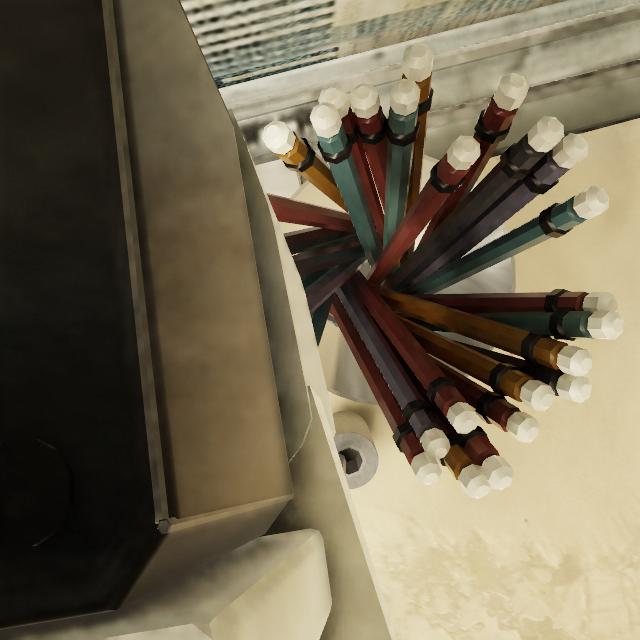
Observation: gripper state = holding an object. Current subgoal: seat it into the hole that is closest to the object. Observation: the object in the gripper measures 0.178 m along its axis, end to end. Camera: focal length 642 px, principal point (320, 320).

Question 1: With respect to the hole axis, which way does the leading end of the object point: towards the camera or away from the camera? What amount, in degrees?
Can't tell exactly from this view: somewhere between 7.0° towards and 41.0° away. A closer look or another angle would help.
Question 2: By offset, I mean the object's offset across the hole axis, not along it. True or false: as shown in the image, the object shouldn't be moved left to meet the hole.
True
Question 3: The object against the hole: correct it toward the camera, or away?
away
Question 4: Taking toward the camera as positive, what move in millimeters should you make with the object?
-1.5 mm
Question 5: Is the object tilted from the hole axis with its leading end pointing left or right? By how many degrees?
Unclear from this view: somewhere between 16.0° left and 33.0° right. I'd look again from closer, or from another side.
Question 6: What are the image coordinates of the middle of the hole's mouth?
(349, 461)
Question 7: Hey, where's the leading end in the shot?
(338, 460)
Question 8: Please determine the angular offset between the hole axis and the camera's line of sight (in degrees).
18.6°
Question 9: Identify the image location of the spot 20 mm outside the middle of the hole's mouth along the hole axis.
(352, 476)
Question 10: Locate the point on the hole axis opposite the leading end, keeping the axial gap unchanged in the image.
(349, 462)
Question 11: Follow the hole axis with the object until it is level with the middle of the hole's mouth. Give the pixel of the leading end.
(338, 459)
